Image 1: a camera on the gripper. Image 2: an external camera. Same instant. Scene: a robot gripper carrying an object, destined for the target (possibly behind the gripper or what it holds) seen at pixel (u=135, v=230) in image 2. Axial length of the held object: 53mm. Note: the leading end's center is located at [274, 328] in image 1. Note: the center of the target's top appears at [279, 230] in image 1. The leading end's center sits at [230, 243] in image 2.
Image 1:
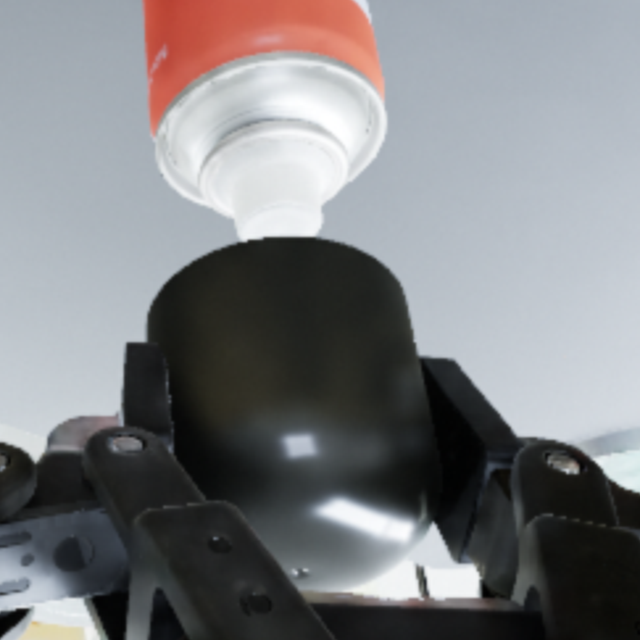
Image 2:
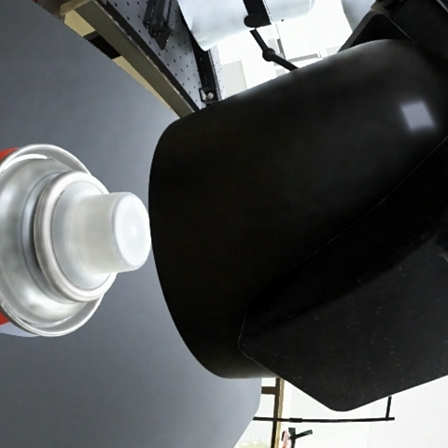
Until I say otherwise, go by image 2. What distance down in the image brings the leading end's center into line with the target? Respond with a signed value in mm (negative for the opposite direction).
-4.5

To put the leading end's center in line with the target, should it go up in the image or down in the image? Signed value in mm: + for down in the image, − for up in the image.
-4.5

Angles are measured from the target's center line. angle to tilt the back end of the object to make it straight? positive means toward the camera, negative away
-10°

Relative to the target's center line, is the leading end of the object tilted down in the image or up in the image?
down
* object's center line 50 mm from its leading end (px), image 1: [297, 556]
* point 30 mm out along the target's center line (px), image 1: [296, 358]
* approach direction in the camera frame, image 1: [-0.03, -0.90, 0.44]
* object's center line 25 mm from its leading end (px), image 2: [353, 214]
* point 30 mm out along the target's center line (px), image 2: [270, 215]
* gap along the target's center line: 21.3 mm
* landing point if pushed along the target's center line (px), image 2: [137, 250]
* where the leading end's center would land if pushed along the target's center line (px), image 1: [263, 240]

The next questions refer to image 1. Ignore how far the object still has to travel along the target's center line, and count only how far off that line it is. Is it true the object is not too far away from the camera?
No
